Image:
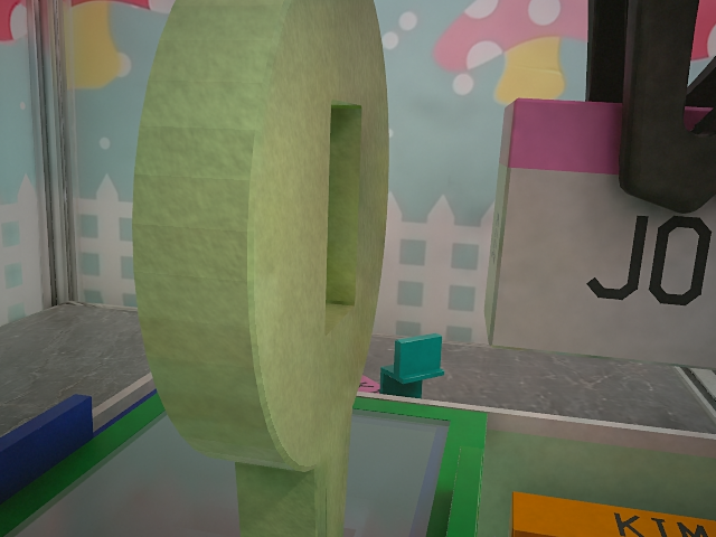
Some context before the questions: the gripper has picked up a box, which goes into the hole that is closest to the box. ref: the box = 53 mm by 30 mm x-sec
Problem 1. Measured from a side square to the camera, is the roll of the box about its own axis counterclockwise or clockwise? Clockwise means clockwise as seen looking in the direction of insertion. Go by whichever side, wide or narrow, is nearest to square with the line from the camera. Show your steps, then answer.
Across its leading end, its midline runs from [485, 329] to [509, 101]
Square to the camera, that would run from [486, 331] to [508, 103]
So it's rolled about 6° counterclockwise
Answer: counterclockwise
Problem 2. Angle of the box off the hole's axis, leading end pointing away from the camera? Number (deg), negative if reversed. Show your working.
Leading end at [496, 219]
30 mm back along its center line: [632, 229]
If it were straight, that would be at [634, 227]
The difference has a component of 2.0 px away from the camera
At about 0.85 px/mm, that's 2.0 / 0.85 = 2.4 mm
Its tail end leans asin(2.4 / 30) = 5° that way, so its leading end points towards the camera
Answer: -5
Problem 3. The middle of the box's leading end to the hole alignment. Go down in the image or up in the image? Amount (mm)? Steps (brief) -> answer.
Leading end at [496, 219], hole at [344, 214]
Gap along the axis ≈ 37.1 mm
Pushed straight in, it lands at [341, 209]
Its miss has a component of 5.0 px up in the image
Scale that way ≈ 4.08 px/mm
Offset = 5.0 / 4.08 = 1.2 mm
Answer: 1.2 mm down
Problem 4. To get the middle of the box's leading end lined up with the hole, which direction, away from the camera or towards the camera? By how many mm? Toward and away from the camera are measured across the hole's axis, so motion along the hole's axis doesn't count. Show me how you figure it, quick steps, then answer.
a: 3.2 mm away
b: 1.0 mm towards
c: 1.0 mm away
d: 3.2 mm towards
Leading end at [496, 219], hole at [344, 214]
Gap along the axis ≈ 37.1 mm
Pushed straight in, it lands at [341, 209]
Its miss has a component of 3.1 px towards the camera
Scale that way ≈ 0.97 px/mm
Offset = 3.1 / 0.97 = 3.2 mm
Answer: a
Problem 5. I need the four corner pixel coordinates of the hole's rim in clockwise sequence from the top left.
[331, 98], [362, 105], [354, 305], [324, 337]
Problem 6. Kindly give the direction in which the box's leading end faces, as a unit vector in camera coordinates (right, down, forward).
[-0.99, -0.09, 0.13]
